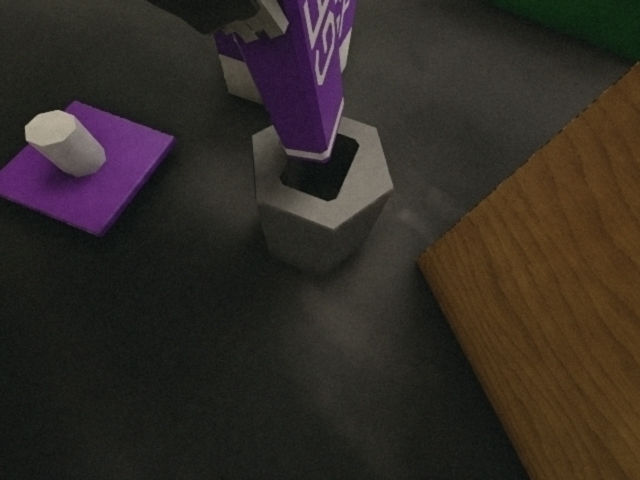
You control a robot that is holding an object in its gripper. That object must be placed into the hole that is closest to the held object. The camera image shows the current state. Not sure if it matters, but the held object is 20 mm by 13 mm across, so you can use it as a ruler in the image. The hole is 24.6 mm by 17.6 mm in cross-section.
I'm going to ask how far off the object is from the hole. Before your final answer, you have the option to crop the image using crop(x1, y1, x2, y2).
crop(120, 0, 480, 360)
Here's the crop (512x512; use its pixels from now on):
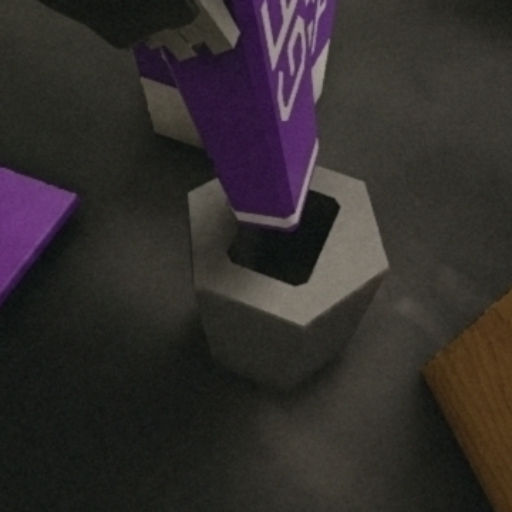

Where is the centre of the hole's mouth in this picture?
(285, 228)

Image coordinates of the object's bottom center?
(278, 189)

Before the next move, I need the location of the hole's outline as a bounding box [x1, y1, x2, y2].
[222, 174, 343, 290]

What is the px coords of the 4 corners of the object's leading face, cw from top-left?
(261, 146), (320, 153), (297, 237), (235, 227)

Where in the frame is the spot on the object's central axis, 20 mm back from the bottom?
(258, 109)

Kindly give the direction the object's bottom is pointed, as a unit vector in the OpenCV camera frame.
[0.14, 0.28, 0.95]

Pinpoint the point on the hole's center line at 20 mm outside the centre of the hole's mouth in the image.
(294, 150)

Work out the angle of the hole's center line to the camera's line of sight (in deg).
38.9

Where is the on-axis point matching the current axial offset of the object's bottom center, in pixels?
(287, 213)

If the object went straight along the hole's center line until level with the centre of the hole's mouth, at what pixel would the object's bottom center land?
(277, 205)

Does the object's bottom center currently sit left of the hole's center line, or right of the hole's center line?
left

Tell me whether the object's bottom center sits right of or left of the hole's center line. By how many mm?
2.2 mm left

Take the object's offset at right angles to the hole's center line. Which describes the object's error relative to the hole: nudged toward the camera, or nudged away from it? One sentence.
It's nudged away from the camera.

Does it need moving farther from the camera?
No.

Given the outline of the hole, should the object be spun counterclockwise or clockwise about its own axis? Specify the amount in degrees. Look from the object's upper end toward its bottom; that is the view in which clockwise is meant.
6.5° clockwise

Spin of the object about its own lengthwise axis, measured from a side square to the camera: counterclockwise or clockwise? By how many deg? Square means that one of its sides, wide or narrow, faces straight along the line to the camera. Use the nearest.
26.8° clockwise

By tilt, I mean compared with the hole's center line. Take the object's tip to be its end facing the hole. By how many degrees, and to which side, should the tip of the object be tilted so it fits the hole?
11.6° to the left

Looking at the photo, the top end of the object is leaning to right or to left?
left

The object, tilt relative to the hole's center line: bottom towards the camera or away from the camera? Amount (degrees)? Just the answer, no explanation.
7.6° away

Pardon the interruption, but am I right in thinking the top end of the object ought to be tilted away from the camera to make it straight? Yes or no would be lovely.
Yes
